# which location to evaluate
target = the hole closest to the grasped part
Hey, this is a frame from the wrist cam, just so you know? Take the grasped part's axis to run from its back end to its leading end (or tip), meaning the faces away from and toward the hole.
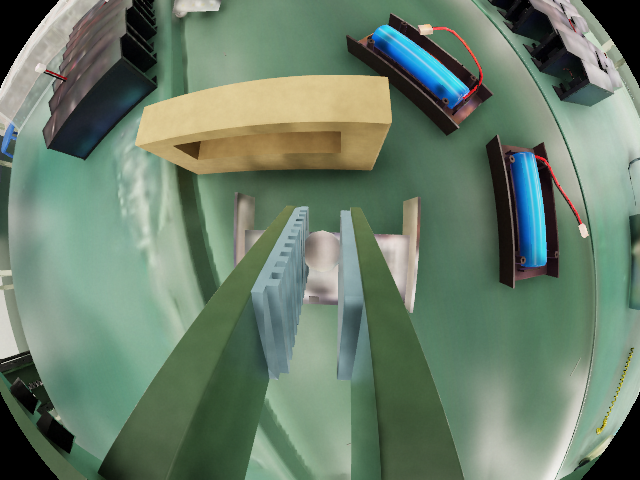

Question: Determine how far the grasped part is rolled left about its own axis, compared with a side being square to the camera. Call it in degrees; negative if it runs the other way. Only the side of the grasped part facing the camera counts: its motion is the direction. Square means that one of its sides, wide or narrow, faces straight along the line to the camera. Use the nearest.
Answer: 3

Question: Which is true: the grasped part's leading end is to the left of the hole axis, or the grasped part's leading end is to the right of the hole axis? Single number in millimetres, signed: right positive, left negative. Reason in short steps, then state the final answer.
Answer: Leading end at (327, 195), hole at (254, 145)
Gap along the axis ≈ 20.8 mm
Pushed straight in, it lands at (328, 146)
Its miss has a component of 74.1 px right
Scale that way ≈ 2.43 px/mm
Offset = 74.1 / 2.43 = 30.5 mm
Answer: 30.5

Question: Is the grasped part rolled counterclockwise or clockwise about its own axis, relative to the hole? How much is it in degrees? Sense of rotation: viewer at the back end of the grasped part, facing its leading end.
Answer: 1 degree clockwise

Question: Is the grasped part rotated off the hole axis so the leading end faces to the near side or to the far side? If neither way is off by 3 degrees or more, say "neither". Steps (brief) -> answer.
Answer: If it were straight, the grasped part would be seen about 79° from end-on
It's seen about 83° from end-on
Its back end leans 83 - 79 = 4° to the far side, so its leading end points to the near side
Answer: Near side

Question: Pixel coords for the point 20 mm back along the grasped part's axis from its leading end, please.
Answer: (325, 246)

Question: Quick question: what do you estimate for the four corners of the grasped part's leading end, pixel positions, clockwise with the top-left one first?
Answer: (234, 192), (420, 196), (405, 201), (252, 197)

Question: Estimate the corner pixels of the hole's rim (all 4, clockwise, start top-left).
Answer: (172, 145), (340, 131), (341, 153), (197, 160)

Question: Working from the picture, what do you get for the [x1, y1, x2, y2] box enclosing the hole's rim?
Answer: [172, 131, 341, 160]

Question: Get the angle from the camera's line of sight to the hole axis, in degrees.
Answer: 68

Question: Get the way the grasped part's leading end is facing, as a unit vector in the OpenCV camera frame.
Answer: [0.03, -1.00, -0.07]
